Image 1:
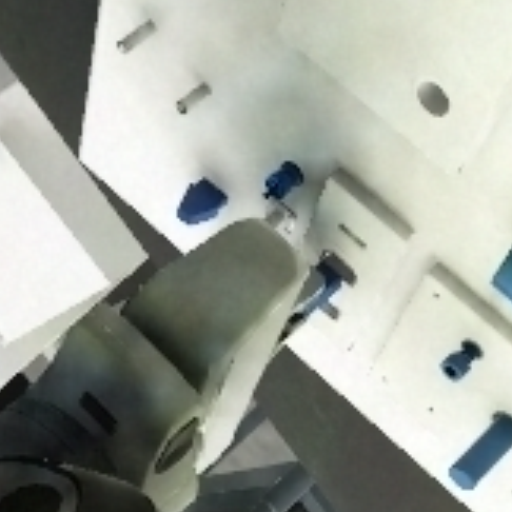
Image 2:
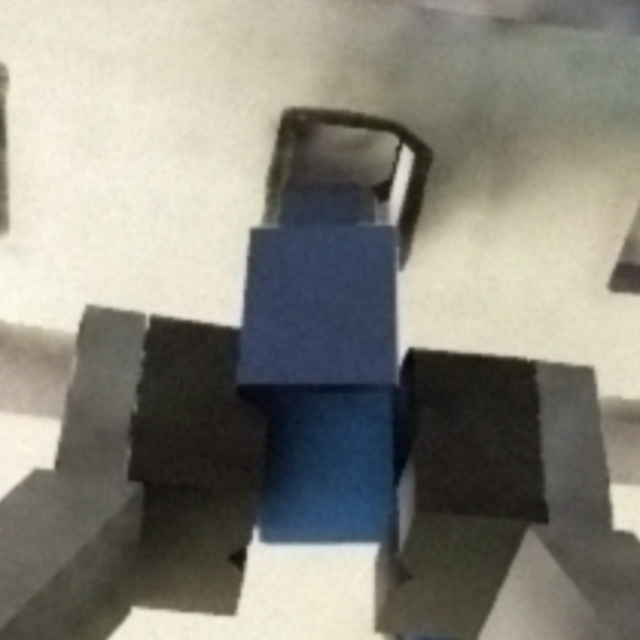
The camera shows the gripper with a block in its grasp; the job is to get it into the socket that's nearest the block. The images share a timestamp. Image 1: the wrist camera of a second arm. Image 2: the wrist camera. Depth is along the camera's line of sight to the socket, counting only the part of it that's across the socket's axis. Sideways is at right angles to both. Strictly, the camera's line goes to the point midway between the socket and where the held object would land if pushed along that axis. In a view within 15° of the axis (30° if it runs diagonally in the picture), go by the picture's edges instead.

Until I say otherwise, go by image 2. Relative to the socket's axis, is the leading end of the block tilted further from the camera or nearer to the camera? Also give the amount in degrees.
further, 3°
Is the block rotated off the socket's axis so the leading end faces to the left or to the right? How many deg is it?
left, 1°
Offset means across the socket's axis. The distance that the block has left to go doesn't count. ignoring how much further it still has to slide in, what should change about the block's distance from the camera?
make it farther
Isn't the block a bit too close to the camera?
Yes
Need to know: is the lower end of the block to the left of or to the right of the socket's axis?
left
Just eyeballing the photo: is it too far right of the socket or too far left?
It's too far left.
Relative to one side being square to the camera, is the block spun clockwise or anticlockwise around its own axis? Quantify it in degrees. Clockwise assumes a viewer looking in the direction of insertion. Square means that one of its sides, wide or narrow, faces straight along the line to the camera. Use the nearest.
anticlockwise, 4°
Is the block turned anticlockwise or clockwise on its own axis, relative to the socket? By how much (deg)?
anticlockwise, 11°
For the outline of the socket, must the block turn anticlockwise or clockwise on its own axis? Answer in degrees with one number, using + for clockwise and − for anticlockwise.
11
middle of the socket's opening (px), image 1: (339, 267)
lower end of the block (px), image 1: (330, 274)
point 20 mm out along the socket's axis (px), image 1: (313, 290)
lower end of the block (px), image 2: (333, 249)
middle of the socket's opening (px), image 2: (342, 205)
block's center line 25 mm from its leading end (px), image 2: (325, 479)
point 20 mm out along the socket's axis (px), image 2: (331, 382)
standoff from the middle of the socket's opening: 6 mm
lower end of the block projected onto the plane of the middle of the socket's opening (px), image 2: (336, 200)
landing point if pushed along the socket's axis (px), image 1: (337, 267)
